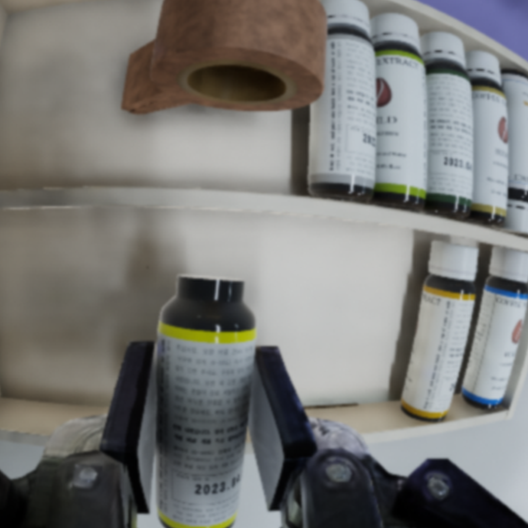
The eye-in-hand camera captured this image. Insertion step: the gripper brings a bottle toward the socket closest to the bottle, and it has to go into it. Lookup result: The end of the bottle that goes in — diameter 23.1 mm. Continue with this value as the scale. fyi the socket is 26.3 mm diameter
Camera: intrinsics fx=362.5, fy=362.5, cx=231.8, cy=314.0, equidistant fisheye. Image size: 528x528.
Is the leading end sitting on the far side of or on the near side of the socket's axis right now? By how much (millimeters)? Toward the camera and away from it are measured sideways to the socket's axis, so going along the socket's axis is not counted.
Near side, 9.1 mm
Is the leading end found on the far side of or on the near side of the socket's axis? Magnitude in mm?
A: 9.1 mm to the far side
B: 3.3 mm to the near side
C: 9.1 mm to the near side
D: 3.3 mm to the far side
C
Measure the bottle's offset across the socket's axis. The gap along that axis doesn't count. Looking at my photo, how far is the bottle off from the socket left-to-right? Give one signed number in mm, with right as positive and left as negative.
-1.7 mm
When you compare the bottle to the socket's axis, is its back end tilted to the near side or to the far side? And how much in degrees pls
Near side, 6 deg
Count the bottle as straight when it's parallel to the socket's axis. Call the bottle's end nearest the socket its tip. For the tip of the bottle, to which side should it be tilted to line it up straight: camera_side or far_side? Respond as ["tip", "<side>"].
["tip", "camera_side"]
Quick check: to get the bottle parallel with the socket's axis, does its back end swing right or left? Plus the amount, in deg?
Left, 1 deg
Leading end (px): (211, 277)
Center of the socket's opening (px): (236, 85)
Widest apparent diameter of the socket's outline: 100 px
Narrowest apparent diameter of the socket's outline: 36 px
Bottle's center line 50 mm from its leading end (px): (199, 464)
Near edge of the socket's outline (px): (239, 65)
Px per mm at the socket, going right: 3.8
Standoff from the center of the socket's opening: 51.1 mm
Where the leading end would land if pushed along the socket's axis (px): (231, 71)
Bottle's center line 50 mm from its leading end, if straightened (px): (197, 453)
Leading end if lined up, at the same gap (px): (218, 273)
